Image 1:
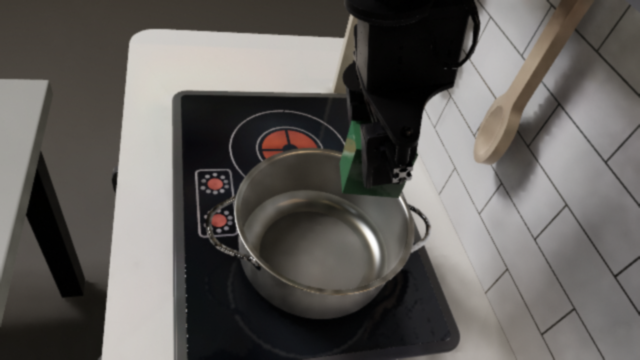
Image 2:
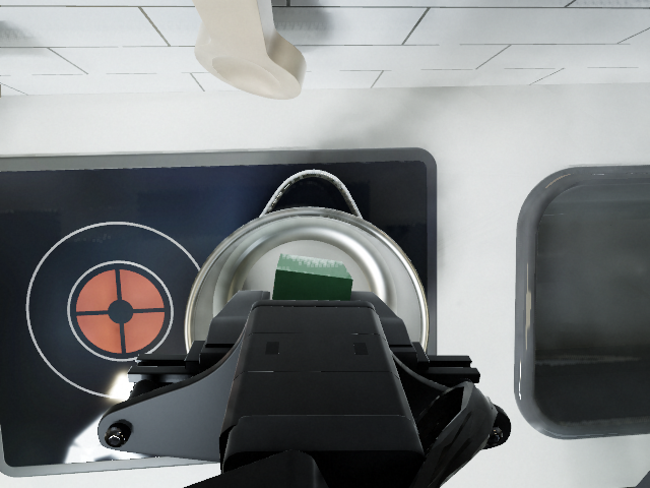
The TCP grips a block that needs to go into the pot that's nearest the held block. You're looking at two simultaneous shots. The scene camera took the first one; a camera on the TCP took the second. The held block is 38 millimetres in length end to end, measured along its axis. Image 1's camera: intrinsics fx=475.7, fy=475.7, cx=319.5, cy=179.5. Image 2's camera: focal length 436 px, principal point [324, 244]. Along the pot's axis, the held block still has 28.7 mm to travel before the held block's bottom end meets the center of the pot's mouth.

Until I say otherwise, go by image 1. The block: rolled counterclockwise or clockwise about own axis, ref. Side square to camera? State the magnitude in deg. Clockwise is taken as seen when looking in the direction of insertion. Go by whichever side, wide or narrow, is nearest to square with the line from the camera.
21° counterclockwise

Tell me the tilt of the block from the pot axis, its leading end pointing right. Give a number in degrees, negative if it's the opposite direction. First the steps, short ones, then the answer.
Leading end at [368, 180]
10 mm back along its center line: [372, 169]
If it were straight, that would be at [372, 169]
The difference has a component of 0.3 px left
At about 1.61 px/mm, that's 0.3 / 1.61 = 0.2 mm
Its rear end leans asin(0.2 / 10) = 1° that way, so its leading end points right
So: 1

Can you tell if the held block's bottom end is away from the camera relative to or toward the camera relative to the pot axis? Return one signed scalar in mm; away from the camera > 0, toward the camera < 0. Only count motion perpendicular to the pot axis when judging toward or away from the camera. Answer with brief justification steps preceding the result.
Image 1: leading end at [368, 180], pot at [326, 212]
Image 2: leading end at [305, 299], pot at [309, 330]
Let g be the gap along the axis, d the offset away from image 1's camera, and s the offset to the right in image 1
s ≈ 18.8 mm
In image 1 it looks 27.3 mm out along the axis: 0.64 g + 0.77 d - 0.04 s = 27.3
In image 2 it looks -13.0 mm out along the axis: 0.3 g - 0.53 d - 0.79 s = -13.0
Solving: g = 28.6 mm, d = 12.7 mm
So: 12.7

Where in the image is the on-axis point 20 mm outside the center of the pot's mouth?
[332, 192]

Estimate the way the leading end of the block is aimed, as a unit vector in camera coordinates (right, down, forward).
[-0.17, 0.67, 0.72]

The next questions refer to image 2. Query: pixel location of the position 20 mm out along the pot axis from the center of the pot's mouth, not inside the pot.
[311, 343]

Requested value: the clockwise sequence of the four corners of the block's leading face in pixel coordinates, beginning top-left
[280, 253], [342, 261], [330, 344], [269, 337]

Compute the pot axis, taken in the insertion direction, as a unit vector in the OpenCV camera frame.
[-0.08, -0.10, 0.99]

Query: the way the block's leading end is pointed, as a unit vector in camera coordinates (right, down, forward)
[-0.06, -0.12, 0.99]

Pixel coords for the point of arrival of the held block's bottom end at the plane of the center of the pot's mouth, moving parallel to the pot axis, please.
[303, 285]

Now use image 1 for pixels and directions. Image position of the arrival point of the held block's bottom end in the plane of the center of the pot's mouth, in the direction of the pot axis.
[357, 208]

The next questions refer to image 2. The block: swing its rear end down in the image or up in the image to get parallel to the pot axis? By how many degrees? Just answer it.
1° up

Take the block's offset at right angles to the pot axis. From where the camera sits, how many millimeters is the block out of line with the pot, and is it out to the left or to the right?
2.6 mm, to the left

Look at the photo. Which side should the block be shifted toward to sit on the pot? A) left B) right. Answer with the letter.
B
